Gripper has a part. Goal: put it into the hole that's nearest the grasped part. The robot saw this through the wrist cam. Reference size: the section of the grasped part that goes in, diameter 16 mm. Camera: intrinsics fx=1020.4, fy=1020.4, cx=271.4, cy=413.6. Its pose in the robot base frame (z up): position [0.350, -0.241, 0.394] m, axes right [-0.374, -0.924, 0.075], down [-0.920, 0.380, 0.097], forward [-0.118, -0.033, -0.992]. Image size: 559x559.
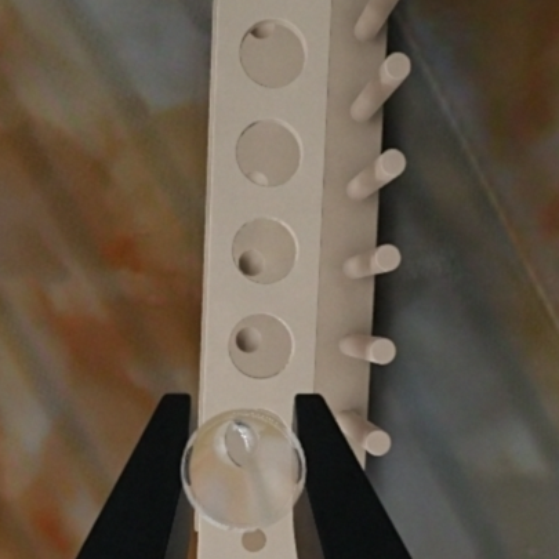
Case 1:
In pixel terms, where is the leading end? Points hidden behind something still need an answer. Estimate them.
(236, 442)
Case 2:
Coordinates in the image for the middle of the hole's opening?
(257, 440)
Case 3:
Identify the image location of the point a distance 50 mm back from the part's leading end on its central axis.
(237, 446)
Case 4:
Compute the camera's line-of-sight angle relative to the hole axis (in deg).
8°
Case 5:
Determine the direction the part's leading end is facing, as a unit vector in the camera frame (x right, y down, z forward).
[-0.04, 0.01, 1.00]
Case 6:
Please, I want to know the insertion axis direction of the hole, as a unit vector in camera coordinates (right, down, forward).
[-0.07, -0.10, 0.99]
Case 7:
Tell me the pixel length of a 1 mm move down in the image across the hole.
3.2
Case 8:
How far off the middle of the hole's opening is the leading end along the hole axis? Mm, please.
Unclear when looking along the axis: about 0 to 7 mm. A side view would settle it.
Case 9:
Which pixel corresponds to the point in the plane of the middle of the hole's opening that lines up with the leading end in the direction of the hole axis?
(236, 441)
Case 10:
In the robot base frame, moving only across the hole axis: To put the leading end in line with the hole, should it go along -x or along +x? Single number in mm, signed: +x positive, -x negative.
-2.2
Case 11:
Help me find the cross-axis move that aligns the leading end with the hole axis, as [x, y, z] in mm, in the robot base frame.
[-2.2, -6.1, 0.0]
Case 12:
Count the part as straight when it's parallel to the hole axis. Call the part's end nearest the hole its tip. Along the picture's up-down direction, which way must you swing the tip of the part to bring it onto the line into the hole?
Upward
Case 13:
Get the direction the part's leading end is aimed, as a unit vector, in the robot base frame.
[-0.11, 0.01, -0.99]
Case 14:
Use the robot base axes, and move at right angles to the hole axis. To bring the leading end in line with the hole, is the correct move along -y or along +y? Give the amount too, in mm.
-y, 6.1 mm
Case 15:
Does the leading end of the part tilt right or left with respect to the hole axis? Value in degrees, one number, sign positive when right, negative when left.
2
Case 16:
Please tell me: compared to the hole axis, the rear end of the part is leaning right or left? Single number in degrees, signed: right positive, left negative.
-2
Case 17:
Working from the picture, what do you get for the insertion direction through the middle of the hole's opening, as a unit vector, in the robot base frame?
[0.00, 0.00, -1.00]
